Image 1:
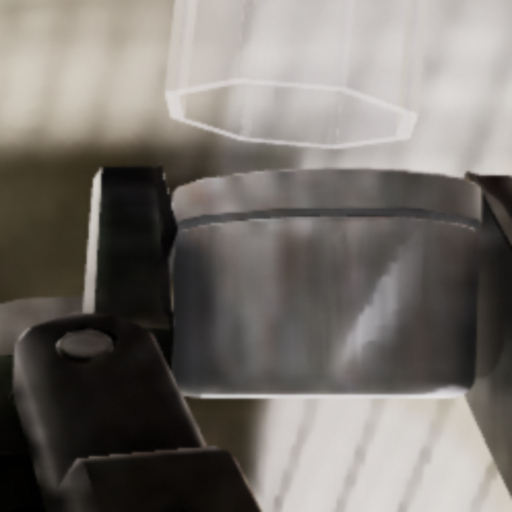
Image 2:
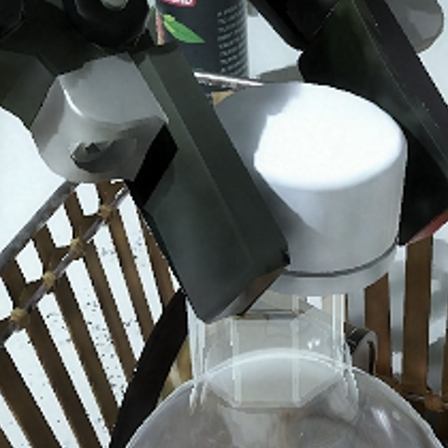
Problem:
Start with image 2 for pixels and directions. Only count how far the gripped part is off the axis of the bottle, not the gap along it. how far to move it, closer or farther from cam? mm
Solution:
closer, 1 mm
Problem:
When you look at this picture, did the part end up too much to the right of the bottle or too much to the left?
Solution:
right
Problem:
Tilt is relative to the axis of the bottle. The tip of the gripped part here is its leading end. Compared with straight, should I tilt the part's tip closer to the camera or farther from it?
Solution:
Farther from the camera.
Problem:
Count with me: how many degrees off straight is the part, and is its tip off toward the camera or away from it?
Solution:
2 degrees, toward the camera.
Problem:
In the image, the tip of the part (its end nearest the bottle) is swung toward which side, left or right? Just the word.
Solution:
left
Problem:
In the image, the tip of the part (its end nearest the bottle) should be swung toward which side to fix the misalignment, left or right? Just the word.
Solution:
right
